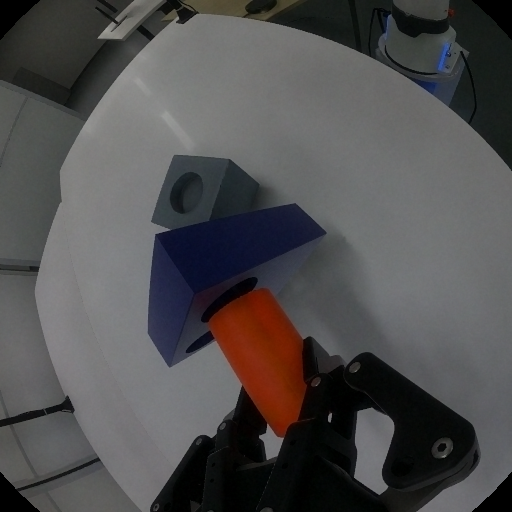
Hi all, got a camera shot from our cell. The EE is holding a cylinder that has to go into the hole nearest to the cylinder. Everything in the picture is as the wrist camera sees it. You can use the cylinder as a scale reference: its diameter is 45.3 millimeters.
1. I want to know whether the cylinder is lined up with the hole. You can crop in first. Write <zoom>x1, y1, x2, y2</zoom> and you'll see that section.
<zoom>150, 240, 370, 460</zoom>
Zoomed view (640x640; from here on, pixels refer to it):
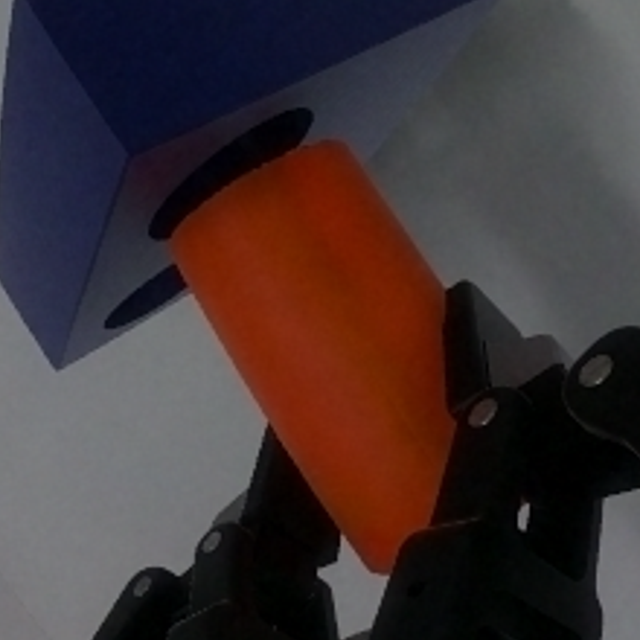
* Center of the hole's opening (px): (233, 177)
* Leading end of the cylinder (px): (259, 199)
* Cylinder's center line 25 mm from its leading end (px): (320, 297)
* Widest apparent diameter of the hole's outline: 204 px
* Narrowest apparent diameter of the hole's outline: 53 px
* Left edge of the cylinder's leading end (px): (171, 251)
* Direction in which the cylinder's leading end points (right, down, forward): [-0.52, -0.76, 0.40]
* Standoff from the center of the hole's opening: 8 mm
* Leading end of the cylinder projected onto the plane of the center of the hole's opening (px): (236, 170)
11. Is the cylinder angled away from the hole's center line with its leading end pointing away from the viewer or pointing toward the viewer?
Away
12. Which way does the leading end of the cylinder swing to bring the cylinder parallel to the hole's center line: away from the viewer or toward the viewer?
Toward
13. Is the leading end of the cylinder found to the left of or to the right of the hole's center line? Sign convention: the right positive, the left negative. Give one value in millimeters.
1
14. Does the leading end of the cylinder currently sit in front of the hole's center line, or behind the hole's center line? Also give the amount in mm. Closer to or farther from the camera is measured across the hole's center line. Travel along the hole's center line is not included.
Can't tell exactly from this view: probably between 8 mm in front and 4 mm behind. I'd look again from closer, or from another side.
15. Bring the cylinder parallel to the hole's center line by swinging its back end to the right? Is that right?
Yes
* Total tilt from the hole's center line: 8°
